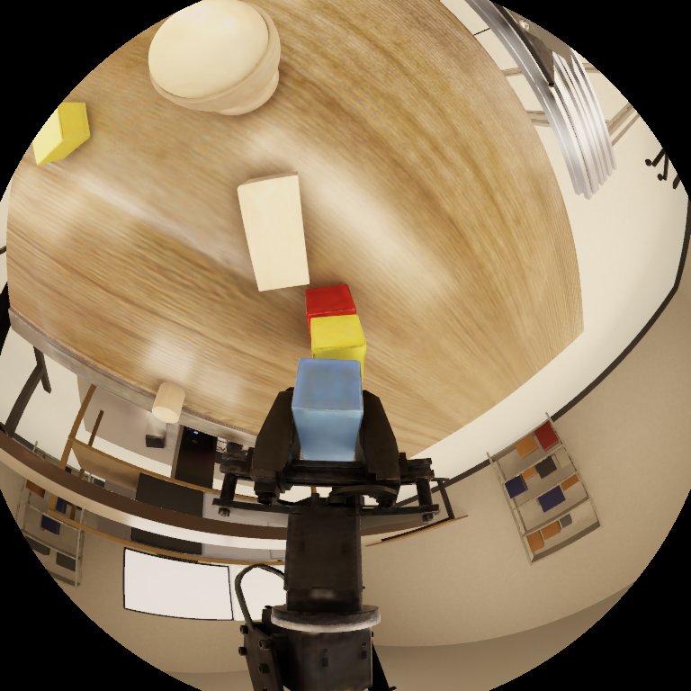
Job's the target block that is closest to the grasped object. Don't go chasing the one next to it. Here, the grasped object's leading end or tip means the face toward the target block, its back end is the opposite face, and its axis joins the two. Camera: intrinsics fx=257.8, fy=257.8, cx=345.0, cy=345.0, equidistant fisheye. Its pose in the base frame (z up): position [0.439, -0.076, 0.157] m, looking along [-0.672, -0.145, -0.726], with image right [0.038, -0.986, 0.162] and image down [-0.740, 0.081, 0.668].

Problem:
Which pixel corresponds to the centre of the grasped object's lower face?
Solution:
(329, 394)

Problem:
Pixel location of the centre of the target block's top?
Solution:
(339, 384)

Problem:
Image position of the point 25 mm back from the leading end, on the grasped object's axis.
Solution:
(327, 433)

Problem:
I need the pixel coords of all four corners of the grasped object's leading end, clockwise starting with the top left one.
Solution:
(299, 357), (361, 359), (352, 421), (306, 420)

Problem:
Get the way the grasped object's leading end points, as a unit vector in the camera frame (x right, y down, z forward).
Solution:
[0.00, -0.68, 0.73]

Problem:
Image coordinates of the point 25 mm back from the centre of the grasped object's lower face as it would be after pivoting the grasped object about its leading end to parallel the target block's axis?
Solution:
(335, 433)

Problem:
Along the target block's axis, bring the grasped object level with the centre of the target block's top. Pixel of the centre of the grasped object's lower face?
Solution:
(327, 383)

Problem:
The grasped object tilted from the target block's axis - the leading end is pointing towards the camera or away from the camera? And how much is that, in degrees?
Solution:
0°

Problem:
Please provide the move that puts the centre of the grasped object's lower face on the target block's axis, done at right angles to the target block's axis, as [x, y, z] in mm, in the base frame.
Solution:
[-2.1, -6.8, 0.0]

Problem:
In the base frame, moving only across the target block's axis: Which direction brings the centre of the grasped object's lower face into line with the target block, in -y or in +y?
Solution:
-y

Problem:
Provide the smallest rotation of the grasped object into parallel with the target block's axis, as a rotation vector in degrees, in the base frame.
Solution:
[9, 1, 0]

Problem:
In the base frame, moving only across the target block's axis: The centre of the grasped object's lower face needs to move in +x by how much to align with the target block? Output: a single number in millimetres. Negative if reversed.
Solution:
-2

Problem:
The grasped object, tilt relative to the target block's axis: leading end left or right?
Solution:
Right

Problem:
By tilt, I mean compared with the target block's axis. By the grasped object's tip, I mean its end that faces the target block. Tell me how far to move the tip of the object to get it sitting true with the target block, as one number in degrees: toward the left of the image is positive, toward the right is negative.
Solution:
9°
